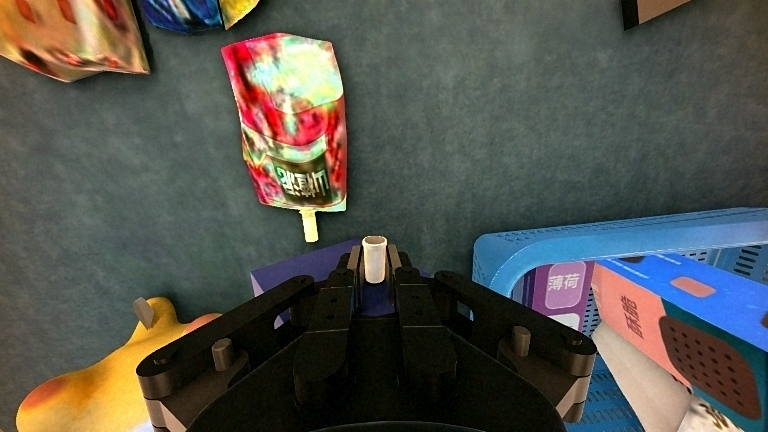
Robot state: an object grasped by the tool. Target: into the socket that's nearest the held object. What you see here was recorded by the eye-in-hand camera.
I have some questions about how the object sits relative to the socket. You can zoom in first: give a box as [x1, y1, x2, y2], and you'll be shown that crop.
[330, 210, 430, 310]
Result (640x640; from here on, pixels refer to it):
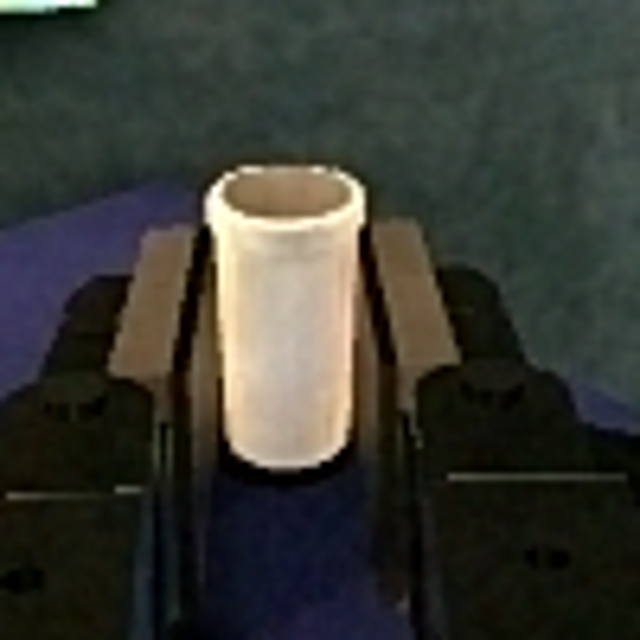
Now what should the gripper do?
Move the object 5.4 mm away from the camera. Then guide it straight in.
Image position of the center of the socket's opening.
(283, 447)
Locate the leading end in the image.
(287, 436)
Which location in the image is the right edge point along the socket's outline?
(354, 445)
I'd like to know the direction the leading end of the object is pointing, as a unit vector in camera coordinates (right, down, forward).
[-0.01, 0.95, 0.32]
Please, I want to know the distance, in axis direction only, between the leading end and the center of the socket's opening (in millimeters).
4.7
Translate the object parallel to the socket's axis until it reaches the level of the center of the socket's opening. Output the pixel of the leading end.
(288, 476)
